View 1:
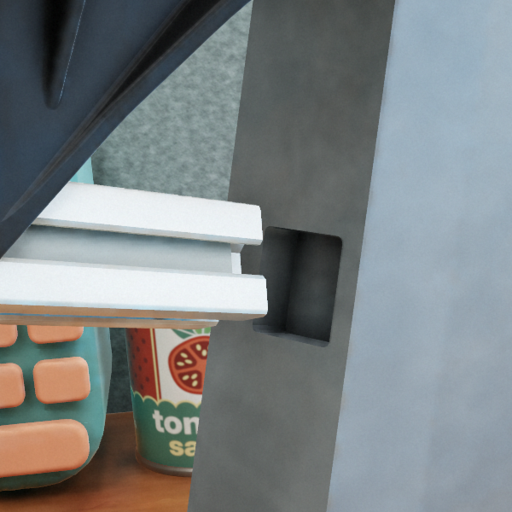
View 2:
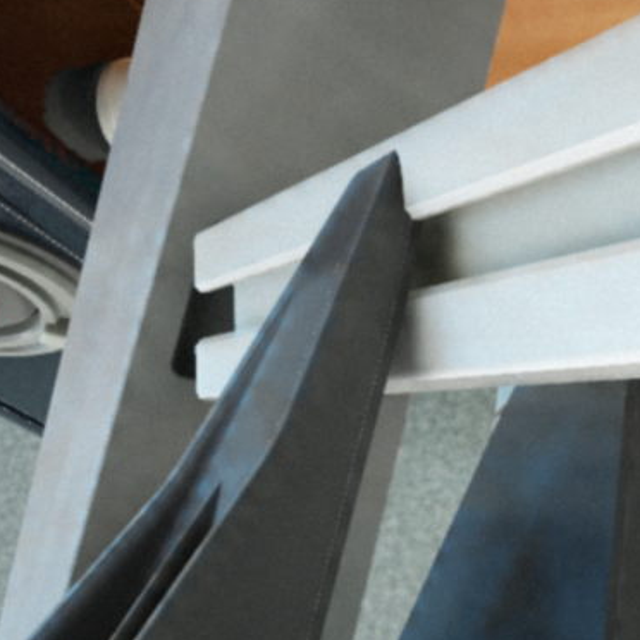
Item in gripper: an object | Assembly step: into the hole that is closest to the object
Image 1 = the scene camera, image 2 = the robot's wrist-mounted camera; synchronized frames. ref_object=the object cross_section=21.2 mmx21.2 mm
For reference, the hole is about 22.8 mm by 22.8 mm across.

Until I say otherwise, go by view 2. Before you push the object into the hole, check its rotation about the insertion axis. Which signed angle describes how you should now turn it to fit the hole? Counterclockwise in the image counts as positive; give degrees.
-16.0°
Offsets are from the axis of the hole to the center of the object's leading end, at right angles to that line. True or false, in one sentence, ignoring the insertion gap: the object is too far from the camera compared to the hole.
False, it is not too far from the camera.
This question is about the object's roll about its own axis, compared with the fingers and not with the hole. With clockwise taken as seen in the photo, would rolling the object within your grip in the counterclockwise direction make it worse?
Yes
